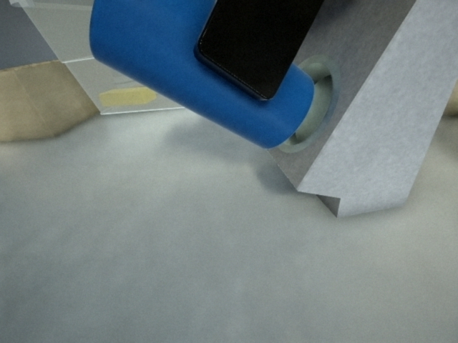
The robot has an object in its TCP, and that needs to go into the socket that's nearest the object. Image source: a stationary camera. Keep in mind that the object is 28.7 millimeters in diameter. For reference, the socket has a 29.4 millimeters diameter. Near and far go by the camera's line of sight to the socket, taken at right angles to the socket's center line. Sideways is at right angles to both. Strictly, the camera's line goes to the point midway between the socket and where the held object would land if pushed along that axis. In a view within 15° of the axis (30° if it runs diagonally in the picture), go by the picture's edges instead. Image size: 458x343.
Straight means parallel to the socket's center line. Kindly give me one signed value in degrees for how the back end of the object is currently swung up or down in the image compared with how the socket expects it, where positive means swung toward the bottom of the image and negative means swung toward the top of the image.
-12°
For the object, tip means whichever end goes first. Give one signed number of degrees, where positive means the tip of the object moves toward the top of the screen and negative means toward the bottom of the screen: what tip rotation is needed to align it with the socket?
12
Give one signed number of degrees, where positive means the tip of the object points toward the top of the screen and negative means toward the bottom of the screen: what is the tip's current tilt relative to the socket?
-12
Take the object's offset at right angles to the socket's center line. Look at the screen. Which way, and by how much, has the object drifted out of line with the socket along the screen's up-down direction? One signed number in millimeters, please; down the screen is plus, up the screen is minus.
+4.3 mm
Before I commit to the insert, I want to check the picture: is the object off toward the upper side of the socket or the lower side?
It's off toward the lower side in the picture.
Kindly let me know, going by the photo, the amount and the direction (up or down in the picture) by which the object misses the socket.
Down, 4.3 mm
